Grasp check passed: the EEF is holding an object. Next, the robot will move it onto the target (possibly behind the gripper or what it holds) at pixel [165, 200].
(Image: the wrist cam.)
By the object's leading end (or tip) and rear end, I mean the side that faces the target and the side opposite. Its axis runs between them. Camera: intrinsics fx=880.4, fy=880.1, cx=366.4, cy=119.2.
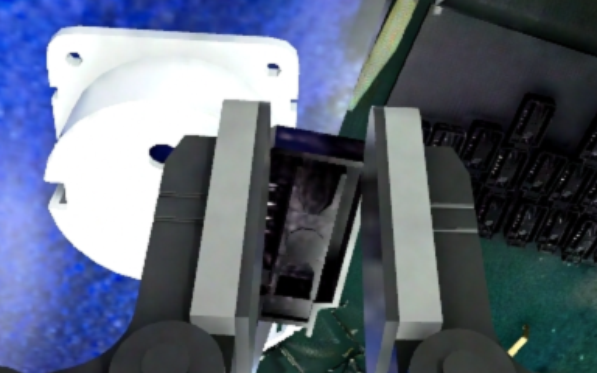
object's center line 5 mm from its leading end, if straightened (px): (299, 238)
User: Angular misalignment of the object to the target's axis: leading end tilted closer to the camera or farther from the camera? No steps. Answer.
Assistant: farther
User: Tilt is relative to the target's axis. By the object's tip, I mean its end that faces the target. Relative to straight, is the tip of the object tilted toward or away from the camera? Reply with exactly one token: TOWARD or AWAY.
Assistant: AWAY
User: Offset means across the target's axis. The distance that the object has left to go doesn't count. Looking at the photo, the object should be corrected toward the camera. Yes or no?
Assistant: No
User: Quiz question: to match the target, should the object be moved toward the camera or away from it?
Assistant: Away from it
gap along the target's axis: 7.6 mm
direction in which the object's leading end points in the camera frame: [-0.04, -0.45, 0.89]
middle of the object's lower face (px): (300, 218)
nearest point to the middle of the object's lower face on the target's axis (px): (158, 229)
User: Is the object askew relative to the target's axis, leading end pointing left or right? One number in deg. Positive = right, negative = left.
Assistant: 1
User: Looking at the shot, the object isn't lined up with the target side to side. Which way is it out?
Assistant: Right
